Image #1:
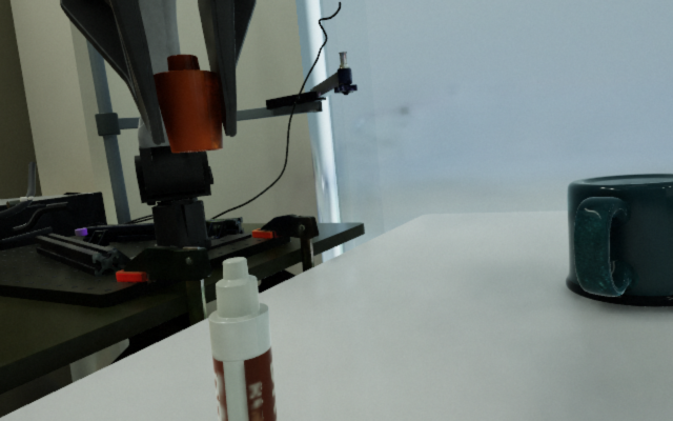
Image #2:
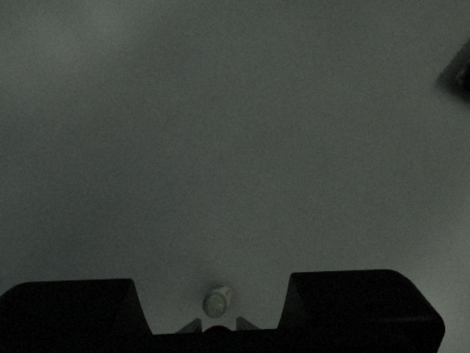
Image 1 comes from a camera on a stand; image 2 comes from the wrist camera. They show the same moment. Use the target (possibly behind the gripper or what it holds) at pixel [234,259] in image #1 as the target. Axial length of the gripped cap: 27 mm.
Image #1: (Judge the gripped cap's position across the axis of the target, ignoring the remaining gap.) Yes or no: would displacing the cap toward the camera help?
Yes
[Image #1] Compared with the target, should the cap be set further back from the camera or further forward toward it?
Further forward
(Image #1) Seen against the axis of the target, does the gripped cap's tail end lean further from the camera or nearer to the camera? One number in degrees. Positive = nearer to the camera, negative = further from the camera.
0
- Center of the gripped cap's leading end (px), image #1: [197, 151]
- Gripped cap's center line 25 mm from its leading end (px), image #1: [188, 64]
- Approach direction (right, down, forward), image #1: [0.09, 0.99, 0.12]
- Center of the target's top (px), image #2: [212, 307]
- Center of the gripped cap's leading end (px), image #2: [219, 340]
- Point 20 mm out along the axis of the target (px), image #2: [210, 311]
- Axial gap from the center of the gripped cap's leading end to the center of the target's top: 32 mm
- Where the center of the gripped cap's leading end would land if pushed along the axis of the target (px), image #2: [221, 329]
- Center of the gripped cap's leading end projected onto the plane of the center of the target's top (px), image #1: [211, 255]
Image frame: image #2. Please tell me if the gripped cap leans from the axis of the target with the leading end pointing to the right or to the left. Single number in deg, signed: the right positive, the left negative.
1
